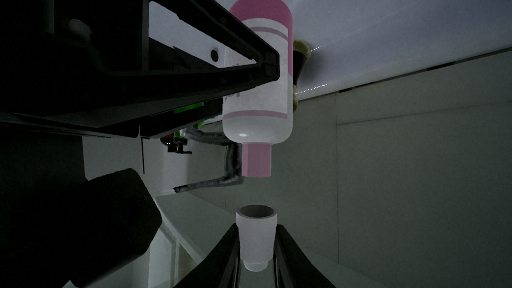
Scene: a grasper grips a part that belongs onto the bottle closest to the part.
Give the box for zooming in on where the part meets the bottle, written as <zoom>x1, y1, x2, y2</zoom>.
<zoom>170, 128, 330, 288</zoom>
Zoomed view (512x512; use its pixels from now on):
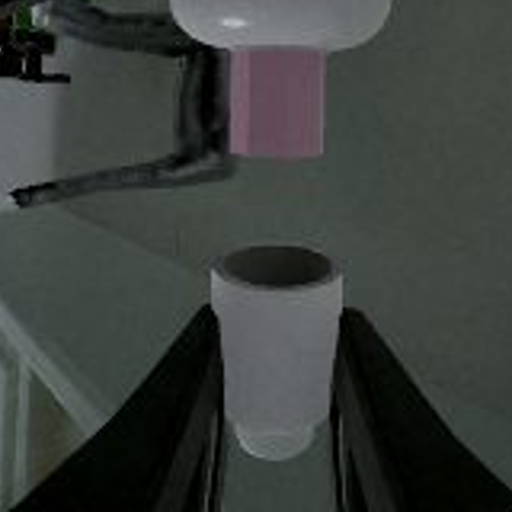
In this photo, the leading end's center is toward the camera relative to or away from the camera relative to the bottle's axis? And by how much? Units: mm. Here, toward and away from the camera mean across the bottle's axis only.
Can't tell exactly from this view: somewhere between 13.0 mm toward and 6.0 mm away. I'd look again from closer, or from another side.
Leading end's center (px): x=277, y=263
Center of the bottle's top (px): x=277, y=151
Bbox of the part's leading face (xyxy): [212, 241, 342, 292]
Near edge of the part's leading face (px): x=277, y=292
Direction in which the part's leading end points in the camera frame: [0.02, -1.00, 0.05]
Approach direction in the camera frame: [0.02, -1.00, 0.07]
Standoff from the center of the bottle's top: 19.6 mm
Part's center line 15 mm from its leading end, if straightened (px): x=276, y=348
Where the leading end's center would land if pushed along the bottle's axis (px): x=279, y=154
